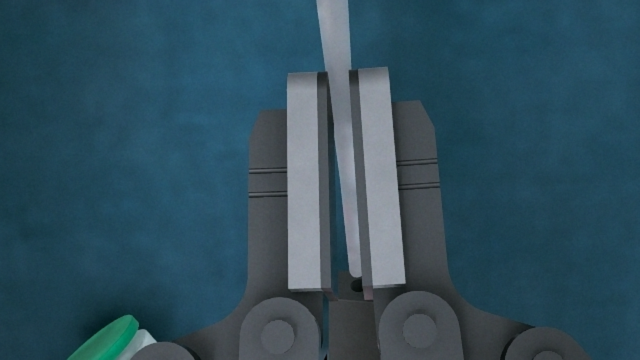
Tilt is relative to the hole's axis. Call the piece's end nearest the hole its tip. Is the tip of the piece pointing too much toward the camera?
No
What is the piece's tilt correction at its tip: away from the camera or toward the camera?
The tip needs 24° toward the camera.
